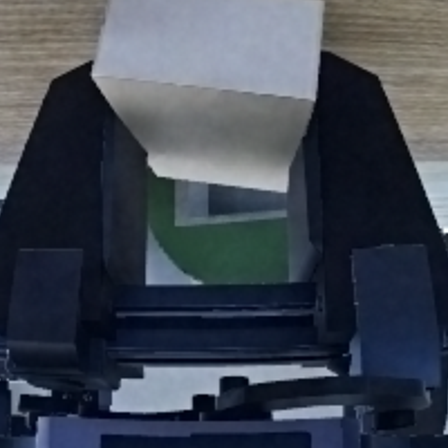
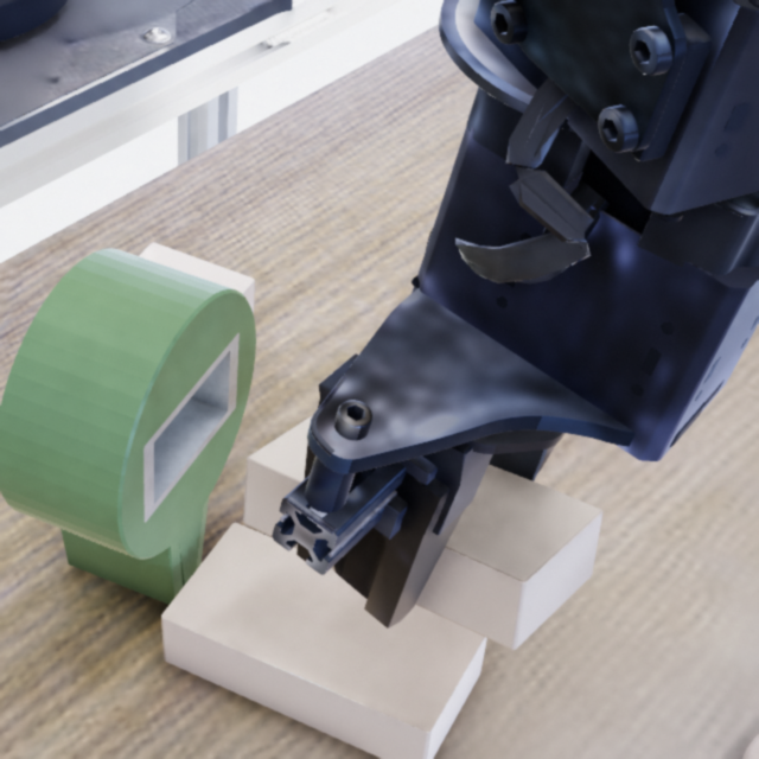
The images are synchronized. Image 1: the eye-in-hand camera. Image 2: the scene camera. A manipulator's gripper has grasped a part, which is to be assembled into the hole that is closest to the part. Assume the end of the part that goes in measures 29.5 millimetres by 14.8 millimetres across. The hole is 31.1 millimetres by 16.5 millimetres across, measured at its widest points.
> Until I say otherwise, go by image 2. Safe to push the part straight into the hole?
Not yet. Tilt the part's back end 3.0 deg up in the image and 12.5 deg farther from the camera, pivoting on its leading end. Roll it 10.2 deg counterclockwise, as seen from its back end. Then push it straight in.

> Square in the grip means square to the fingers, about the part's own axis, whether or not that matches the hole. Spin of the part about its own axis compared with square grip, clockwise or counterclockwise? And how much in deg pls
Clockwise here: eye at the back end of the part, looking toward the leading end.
Clockwise, 8.9 deg

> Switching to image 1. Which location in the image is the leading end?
(226, 152)

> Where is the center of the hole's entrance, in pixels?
(247, 181)

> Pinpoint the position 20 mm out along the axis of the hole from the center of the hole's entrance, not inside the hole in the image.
(229, 154)

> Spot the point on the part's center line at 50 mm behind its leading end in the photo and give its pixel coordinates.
(211, 64)

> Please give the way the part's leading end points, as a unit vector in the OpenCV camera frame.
[0.05, 0.25, 0.97]

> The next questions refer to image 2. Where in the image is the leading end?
(290, 459)

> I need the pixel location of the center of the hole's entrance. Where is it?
(192, 425)

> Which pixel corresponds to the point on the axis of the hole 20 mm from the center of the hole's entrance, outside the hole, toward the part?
(284, 459)

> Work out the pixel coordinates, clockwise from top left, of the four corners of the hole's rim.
(230, 349), (228, 410), (154, 504), (153, 442)

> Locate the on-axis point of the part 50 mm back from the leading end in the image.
(512, 557)

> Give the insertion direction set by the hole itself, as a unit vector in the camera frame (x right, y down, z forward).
[-0.91, -0.32, 0.25]

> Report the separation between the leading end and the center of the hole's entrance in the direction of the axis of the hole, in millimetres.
21.1 mm

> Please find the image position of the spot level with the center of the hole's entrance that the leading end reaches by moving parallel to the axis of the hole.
(194, 424)

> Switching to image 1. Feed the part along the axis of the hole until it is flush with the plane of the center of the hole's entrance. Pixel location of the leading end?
(245, 182)
